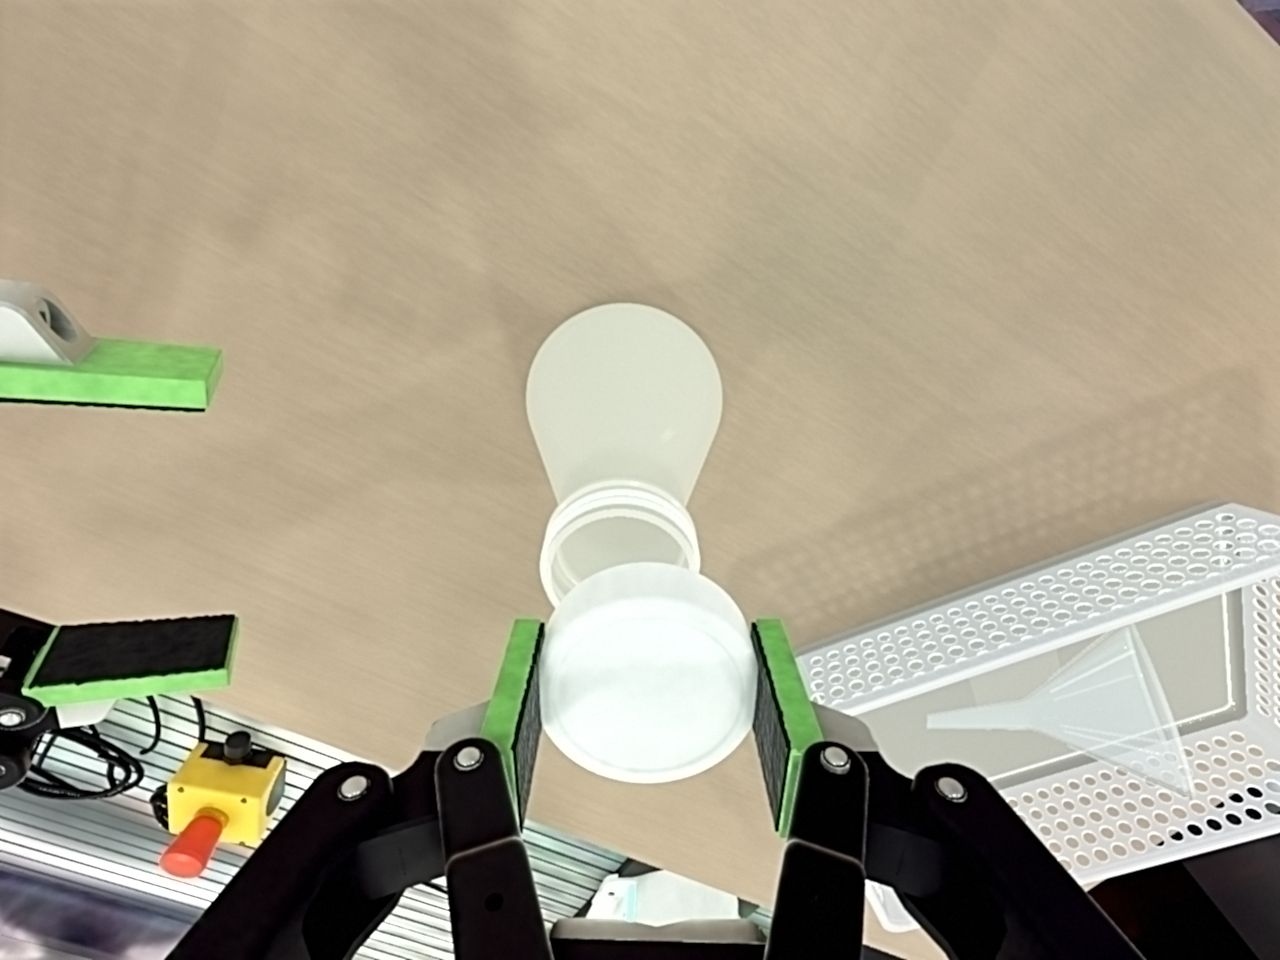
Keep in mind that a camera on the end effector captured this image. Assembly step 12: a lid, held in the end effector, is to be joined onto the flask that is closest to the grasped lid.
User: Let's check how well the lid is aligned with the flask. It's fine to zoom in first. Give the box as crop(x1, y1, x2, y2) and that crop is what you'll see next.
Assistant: crop(420, 370, 830, 780)
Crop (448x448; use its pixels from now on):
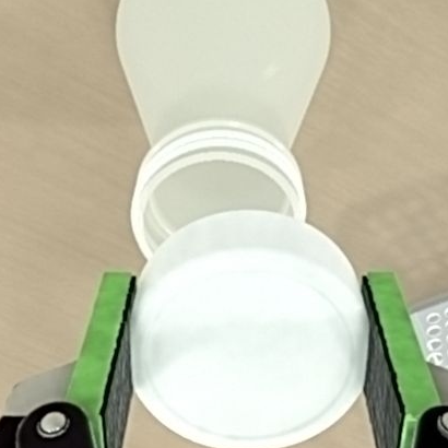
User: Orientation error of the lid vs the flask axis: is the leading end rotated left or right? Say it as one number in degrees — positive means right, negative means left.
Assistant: 0.5
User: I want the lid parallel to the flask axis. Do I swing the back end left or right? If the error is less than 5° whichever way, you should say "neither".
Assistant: neither
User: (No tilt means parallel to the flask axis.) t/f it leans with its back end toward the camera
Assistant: true
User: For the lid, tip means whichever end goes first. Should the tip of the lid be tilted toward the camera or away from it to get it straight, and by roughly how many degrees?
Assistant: Toward the camera, 5.4°
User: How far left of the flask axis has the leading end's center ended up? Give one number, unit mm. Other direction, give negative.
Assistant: -7
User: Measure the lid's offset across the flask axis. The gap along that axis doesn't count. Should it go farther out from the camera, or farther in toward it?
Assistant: Farther in toward the camera, 7 mm.
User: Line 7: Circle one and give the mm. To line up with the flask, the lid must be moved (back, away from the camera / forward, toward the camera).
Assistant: Forward, toward the camera, 7 mm
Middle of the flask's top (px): (220, 226)
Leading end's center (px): (247, 307)
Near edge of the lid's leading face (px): (248, 207)
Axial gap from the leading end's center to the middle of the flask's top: 23 mm
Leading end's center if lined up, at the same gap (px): (218, 283)
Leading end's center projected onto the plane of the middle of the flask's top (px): (245, 248)
